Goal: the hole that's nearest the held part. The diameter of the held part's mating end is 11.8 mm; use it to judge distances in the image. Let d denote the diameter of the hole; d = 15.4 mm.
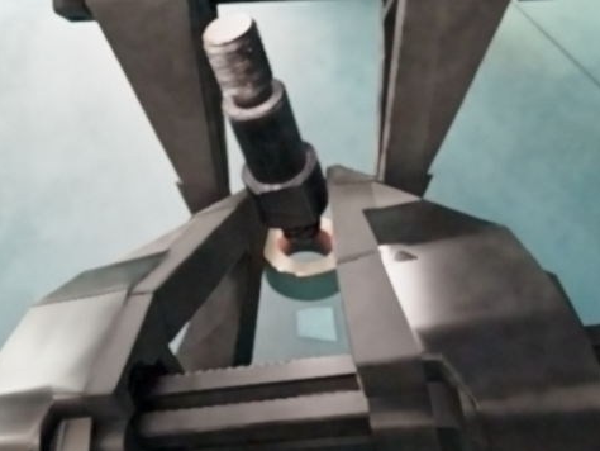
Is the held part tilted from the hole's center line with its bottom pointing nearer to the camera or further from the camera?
Further
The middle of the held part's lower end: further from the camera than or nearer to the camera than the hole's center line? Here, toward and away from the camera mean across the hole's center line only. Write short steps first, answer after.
Bottom at [302, 229], hole at [306, 243]
Gap along the axis ≈ 2.3 mm
Pushed straight in, it lands at [302, 235]
Its miss has a component of 8.1 px further from the camera
Scale that way ≈ 2.3 px/mm
Offset = 8.1 / 2.3 = 3.5 mm
Answer: Further
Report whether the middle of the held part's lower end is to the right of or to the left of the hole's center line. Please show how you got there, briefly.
Bottom at [302, 229], hole at [306, 243]
Gap along the axis ≈ 2.3 mm
Pushed straight in, it lands at [302, 235]
Its miss has a component of 3.7 px to the left
Scale that way ≈ 3.57 px/mm
Offset = 3.7 / 3.57 = 1.0 mm
Answer: Left
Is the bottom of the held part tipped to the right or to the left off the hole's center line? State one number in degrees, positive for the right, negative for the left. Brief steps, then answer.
Bottom at [302, 229]
50 mm back along its center line: [250, 90]
If it were straight, that would be at [296, 62]
The difference has a component of 45.5 px to the left
At about 4.4 px/mm, that's 45.5 / 4.4 = 10.3 mm
Its rear end leans asin(10.3 / 50) = 12° that way, so its bottom points to the right
Answer: +12
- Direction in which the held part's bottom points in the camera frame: [0.30, 0.67, 0.68]
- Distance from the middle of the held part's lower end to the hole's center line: 3.6 mm
